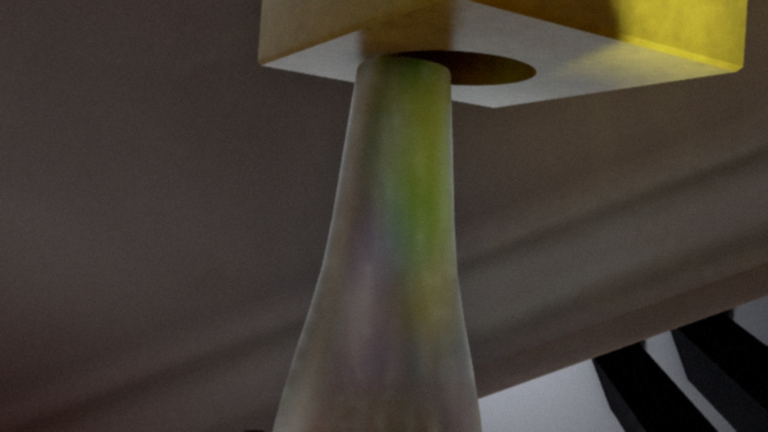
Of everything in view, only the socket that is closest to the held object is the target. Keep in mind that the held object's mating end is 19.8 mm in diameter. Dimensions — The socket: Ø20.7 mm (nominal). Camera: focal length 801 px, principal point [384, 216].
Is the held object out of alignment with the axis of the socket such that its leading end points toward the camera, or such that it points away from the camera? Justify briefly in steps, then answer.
Leading end at [404, 68]
30 mm back along its center line: [387, 305]
If it were straight, that would be at [387, 305]
The difference has a component of 1.2 px toward the camera
At about 0.77 px/mm, that's 1.2 / 0.77 = 1.6 mm
Its rear end leans asin(1.6 / 30) = 3° that way, so its leading end points away from the camera
Final answer: away
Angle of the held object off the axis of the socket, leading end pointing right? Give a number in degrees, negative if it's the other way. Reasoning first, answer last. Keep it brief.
Leading end at [404, 68]
30 mm back along its center line: [387, 305]
If it were straight, that would be at [387, 305]
The difference has a component of 0.7 px right
At about 7.98 px/mm, that's 0.7 / 7.98 = 0.1 mm
Its rear end leans asin(0.1 / 30) = 0° that way
Final answer: 0
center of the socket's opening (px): [453, 69]
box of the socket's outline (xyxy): [373, 50, 536, 85]
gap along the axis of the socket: 0.5 mm
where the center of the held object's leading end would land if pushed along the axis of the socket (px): [404, 65]
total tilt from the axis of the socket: 3 degrees
